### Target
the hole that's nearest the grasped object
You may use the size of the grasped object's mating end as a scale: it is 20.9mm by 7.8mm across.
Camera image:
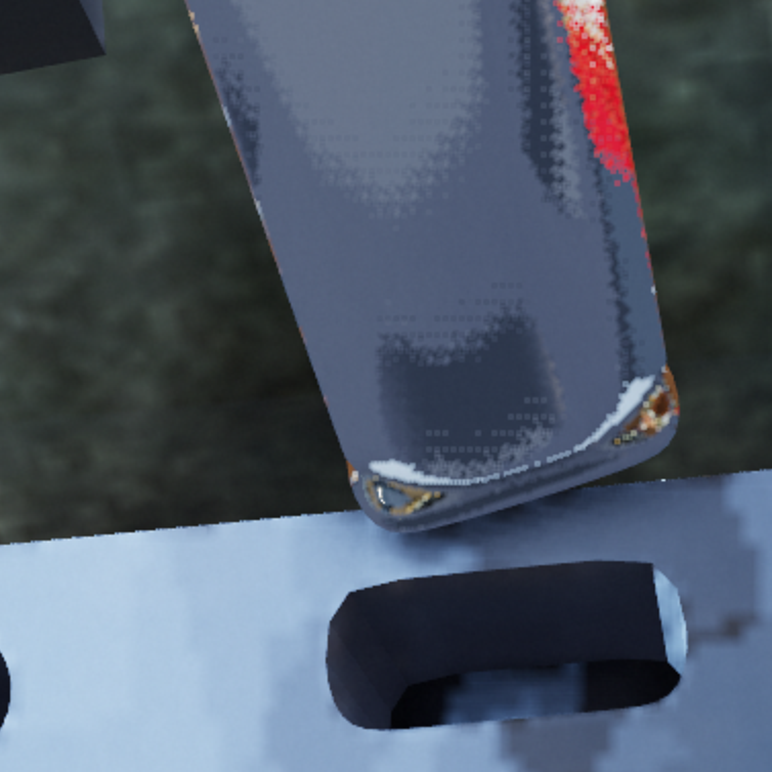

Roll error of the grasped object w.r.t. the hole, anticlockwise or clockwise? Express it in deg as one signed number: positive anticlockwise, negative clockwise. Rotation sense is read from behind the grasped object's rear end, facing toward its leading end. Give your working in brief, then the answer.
Across its leading end, its midline runs from x=378, y=492 to x=657, y=405
Matched to the hole, that would run from x=373, y=463 to x=664, y=435
So it's rolled about 12° anticlockwise
Answer: 12

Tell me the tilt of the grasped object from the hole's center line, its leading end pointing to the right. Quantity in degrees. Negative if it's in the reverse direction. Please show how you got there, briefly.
Leading end at x=518, y=449
50 mm back along its center line: x=433, y=117
If it were straight, that would be at x=418, y=122
The difference has a component of 15.7 px to the right
At about 22.4 px/mm, that's 15.7 / 22.4 = 0.7 mm
Its rear end leans asin(0.7 / 50) = 1° that way, so its leading end points to the left
Answer: -1

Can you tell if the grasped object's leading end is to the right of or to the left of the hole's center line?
Right

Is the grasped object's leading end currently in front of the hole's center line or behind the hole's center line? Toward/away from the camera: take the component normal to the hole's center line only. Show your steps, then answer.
Leading end at x=518, y=449, hole at x=504, y=643
Gap along the axis ≈ 1.8 mm
Pushed straight in, it lands at x=521, y=457
Its miss has a component of 168.3 px away from the viewer
Scale that way ≈ 15.65 px/mm
Offset = 168.3 / 15.65 = 10.8 mm
Answer: Behind
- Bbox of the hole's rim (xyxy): [325, 560, 686, 729]
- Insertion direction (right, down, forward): [0.10, 0.42, 0.90]
